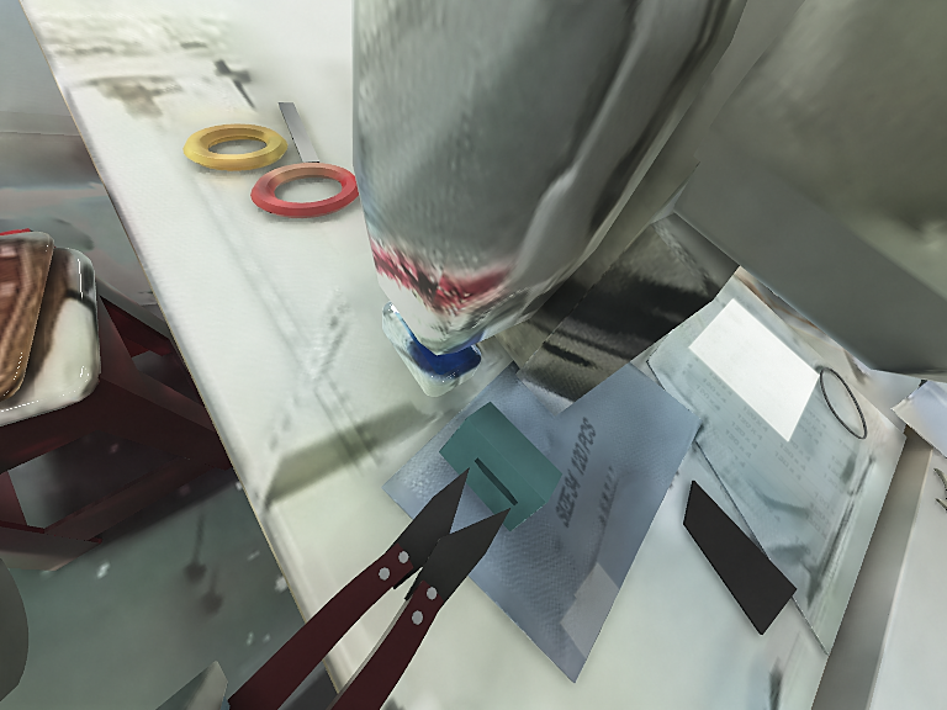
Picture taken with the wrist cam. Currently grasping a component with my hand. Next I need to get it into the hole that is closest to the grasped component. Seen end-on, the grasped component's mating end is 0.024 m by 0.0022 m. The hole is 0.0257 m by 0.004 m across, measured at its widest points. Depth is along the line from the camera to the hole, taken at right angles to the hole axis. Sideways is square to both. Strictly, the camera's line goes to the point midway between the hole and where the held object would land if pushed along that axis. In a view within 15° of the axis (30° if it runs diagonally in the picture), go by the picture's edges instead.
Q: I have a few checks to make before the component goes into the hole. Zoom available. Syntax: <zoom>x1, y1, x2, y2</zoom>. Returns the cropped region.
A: <zoom>250, 380, 560, 690</zoom>
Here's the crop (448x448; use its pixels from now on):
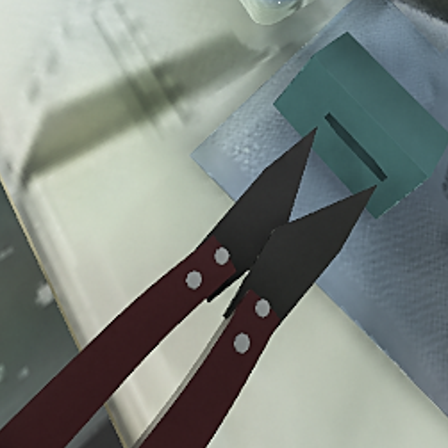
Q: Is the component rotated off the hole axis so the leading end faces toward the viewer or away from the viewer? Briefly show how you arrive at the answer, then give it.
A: Leading end at (345, 155)
50 mm back along its center line: (215, 309)
If it were straight, that would be at (223, 299)
The difference has a component of 14.3 px away from the viewer
At about 2.99 px/mm, that's 14.3 / 2.99 = 4.8 mm
Its tail end leans asin(4.8 / 50) = 6° that way, so its leading end points toward the viewer
Final answer: toward
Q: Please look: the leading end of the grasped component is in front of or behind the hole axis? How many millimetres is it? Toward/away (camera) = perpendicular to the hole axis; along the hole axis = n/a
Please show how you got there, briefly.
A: Leading end at (345, 155), hole at (355, 146)
Gap along the axis ≈ 12.9 mm
Pushed straight in, it lands at (365, 132)
Its miss has a component of 17.5 px toward the viewer
Scale that way ≈ 2.56 px/mm
Offset = 17.5 / 2.56 = 6.8 mm
Final answer: in front, 6.8 mm
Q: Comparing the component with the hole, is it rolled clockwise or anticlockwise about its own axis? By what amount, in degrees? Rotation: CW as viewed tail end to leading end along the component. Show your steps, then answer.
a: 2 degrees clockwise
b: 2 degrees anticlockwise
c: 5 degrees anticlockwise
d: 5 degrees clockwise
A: Across its leading end, its midline runs from (316, 126) to (377, 185)
Matched to the hole, that would run from (317, 125) to (375, 187)
So it's rolled about 5° anticlockwise
Final answer: c
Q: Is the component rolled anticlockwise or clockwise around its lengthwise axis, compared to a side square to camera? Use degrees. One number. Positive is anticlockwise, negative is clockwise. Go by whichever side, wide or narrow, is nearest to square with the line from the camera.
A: 0
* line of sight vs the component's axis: 49 degrees
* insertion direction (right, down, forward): [0.50, -0.20, 0.84]
